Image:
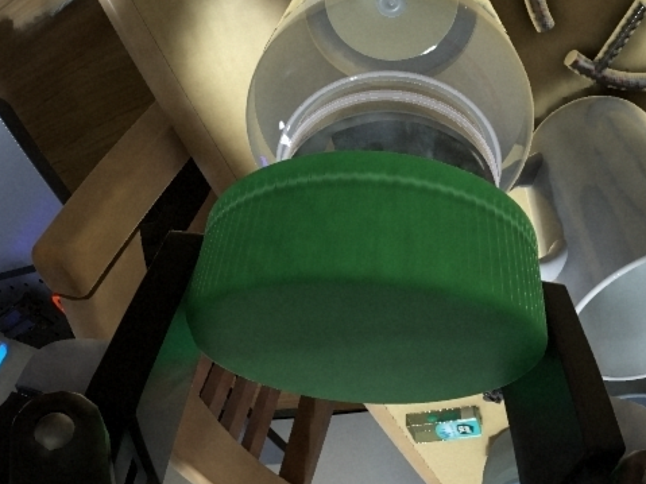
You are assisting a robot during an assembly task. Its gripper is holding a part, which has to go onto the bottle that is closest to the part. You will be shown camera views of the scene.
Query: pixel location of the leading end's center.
(370, 260)
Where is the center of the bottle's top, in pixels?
(388, 207)
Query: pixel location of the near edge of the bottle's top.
(392, 109)
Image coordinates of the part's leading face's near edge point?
(371, 149)
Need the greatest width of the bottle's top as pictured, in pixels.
218 px
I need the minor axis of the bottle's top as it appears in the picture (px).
169 px
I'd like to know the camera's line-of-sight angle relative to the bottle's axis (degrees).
40°
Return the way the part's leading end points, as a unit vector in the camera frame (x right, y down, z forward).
[0.07, -0.81, 0.58]
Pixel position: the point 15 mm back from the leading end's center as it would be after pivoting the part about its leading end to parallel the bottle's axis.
(366, 328)
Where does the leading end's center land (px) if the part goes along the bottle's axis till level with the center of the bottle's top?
(375, 181)
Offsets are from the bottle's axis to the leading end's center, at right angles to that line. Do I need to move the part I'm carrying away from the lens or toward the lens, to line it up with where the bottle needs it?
I need to move it away from the lens.
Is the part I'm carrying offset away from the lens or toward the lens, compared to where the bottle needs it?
It's offset toward the lens.
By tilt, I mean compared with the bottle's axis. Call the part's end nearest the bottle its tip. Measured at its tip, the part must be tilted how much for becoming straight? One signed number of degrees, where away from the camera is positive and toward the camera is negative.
+14°
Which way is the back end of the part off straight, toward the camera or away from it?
Away from the camera, by 14°.
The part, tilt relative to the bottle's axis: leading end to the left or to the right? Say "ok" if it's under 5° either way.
ok
